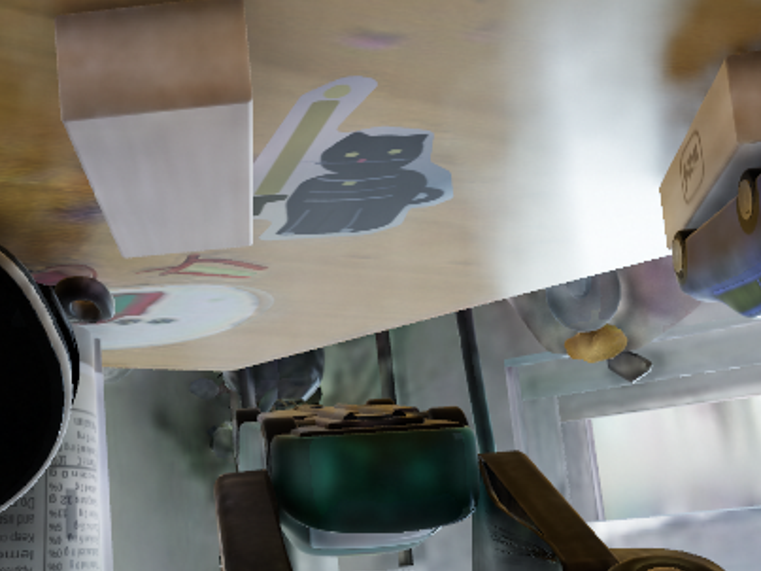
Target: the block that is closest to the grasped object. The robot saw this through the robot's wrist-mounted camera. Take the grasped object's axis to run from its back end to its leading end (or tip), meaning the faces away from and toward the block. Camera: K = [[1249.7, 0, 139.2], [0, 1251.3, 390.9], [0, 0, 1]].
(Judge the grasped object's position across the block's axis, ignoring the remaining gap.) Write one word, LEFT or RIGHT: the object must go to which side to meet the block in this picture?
LEFT

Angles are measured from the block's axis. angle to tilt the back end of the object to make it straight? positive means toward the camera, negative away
+8°

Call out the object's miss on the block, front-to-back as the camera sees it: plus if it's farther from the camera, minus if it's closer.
-1.7 mm

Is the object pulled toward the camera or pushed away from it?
pulled

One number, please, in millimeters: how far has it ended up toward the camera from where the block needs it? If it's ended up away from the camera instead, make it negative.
+1.7 mm
